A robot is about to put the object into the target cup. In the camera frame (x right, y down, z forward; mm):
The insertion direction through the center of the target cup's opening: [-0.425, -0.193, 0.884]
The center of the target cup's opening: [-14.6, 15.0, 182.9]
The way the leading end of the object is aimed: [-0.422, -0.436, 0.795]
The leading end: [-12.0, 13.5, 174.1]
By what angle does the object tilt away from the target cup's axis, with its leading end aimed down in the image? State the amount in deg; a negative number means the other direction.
-14.8
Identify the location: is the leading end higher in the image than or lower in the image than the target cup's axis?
Higher
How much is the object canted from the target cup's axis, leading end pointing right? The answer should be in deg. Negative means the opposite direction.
-0.7
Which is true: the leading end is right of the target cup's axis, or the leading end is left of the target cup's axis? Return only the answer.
Left
